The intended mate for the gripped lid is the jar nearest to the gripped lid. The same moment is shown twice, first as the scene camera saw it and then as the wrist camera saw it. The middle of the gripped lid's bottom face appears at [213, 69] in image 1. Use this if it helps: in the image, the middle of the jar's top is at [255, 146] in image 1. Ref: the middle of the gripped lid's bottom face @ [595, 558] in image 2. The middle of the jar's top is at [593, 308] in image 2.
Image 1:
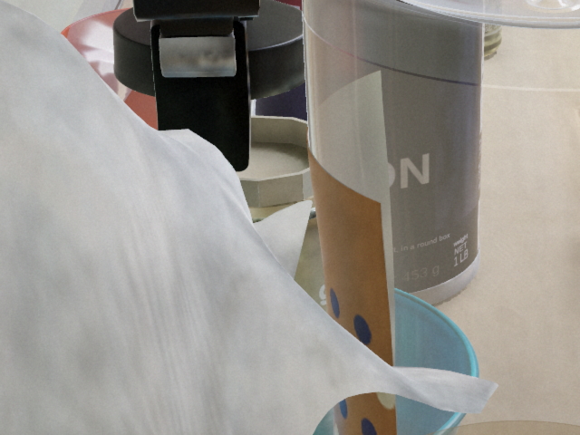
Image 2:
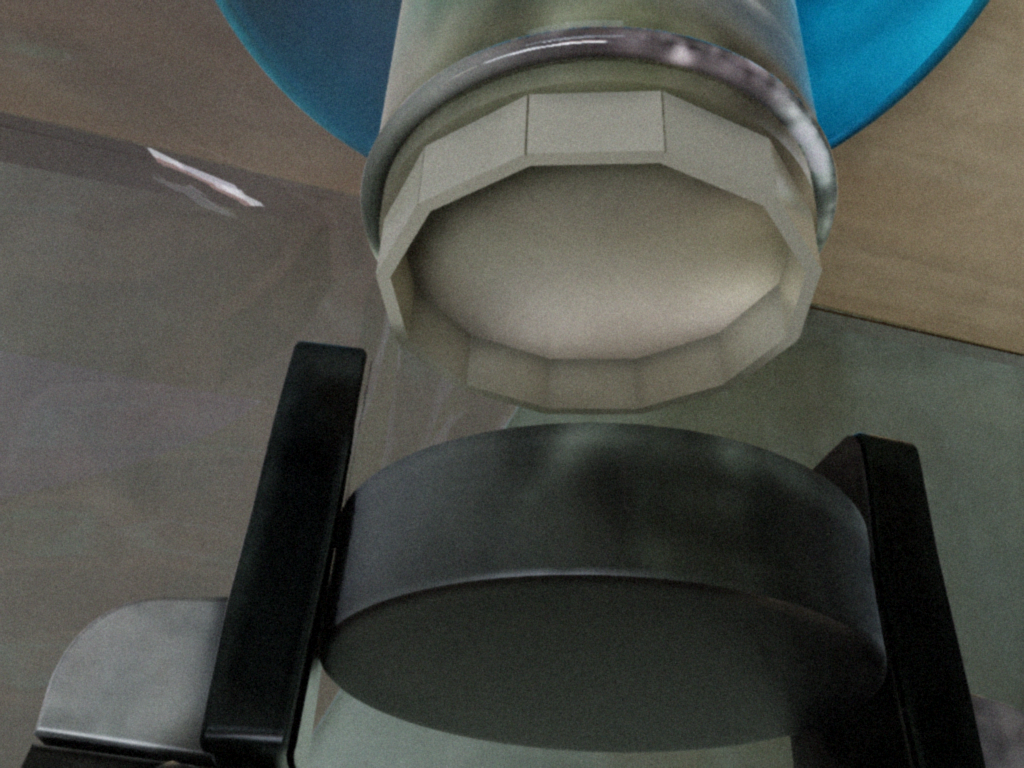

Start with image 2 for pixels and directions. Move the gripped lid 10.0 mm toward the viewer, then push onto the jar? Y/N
No. Tilt the gripped lid's rear end 2.7° away from the viewer, pivoting on its leading end. Then make that move, and guide it straight on.
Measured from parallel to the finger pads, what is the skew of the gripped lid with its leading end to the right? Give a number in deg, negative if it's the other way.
-0.6
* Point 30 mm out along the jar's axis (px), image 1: [249, 36]
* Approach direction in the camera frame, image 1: [0.04, 0.90, 0.43]
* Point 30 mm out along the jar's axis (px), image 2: [595, 595]
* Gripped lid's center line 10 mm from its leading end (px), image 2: [595, 660]
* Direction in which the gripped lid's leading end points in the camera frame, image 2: [0.05, -0.82, 0.57]
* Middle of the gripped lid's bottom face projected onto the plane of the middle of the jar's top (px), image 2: [594, 362]
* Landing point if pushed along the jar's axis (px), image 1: [218, 152]
